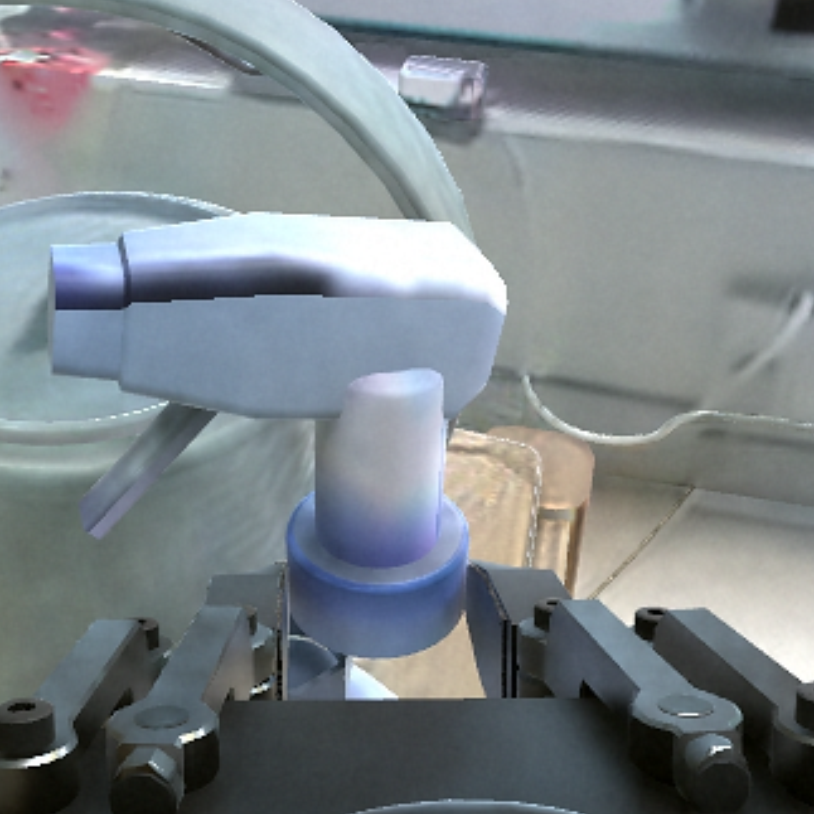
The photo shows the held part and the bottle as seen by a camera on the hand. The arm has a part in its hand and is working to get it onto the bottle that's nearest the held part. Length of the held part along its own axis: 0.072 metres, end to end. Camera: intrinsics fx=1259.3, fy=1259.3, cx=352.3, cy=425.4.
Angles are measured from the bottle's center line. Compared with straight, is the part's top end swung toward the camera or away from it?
The top end is swung away from the camera.

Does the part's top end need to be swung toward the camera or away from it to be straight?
The top end needs to be swung toward the camera.

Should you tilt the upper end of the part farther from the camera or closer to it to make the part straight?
closer

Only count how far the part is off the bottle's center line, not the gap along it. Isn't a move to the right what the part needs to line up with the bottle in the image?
No

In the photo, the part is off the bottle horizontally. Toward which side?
The right side

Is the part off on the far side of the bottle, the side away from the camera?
Yes
